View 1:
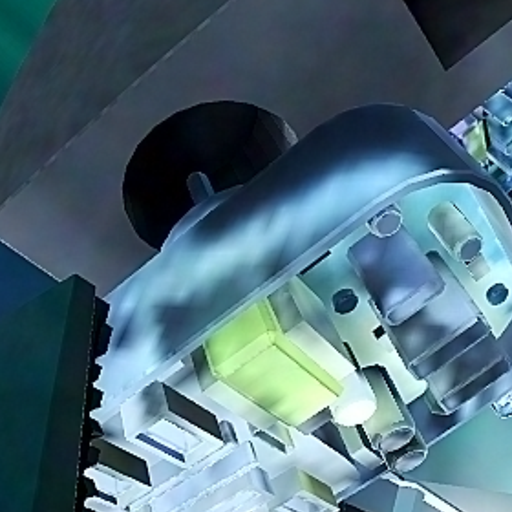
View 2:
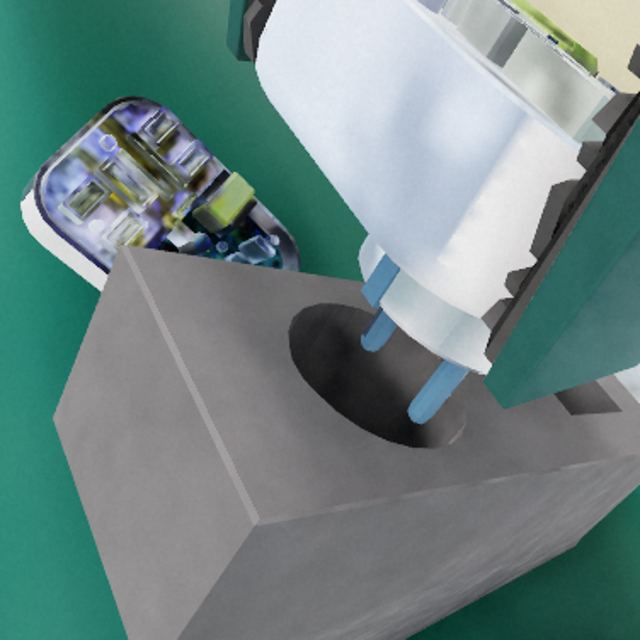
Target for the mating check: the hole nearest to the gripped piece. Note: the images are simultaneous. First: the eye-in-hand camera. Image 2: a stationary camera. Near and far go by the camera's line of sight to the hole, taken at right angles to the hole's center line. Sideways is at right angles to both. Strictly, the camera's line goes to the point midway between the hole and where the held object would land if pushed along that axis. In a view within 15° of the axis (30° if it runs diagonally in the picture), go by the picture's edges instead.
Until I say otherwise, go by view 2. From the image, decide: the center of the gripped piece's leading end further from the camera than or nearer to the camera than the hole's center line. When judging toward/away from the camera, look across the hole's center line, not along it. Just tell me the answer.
nearer
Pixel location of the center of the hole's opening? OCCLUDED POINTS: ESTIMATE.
[382, 371]
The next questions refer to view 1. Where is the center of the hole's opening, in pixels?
[215, 185]
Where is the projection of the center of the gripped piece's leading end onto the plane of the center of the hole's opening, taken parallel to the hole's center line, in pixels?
[221, 200]
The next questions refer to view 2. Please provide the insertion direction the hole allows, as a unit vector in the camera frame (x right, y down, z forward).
[-0.55, 0.69, 0.48]
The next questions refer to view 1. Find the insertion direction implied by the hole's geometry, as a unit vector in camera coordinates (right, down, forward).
[-0.16, -0.64, 0.75]
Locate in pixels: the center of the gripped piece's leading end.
[222, 203]
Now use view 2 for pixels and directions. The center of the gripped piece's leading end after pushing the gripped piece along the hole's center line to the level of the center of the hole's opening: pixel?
[387, 386]
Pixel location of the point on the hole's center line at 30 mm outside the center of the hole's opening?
[467, 251]
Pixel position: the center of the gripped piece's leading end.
[390, 382]
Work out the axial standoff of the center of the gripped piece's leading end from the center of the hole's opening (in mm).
1 mm
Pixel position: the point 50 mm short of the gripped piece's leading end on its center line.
[552, 162]
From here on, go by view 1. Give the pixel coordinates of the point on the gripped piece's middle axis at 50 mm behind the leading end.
[298, 375]
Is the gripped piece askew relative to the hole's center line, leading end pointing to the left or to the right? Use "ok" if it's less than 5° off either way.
ok
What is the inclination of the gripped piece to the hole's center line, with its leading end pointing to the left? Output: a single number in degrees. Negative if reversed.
0
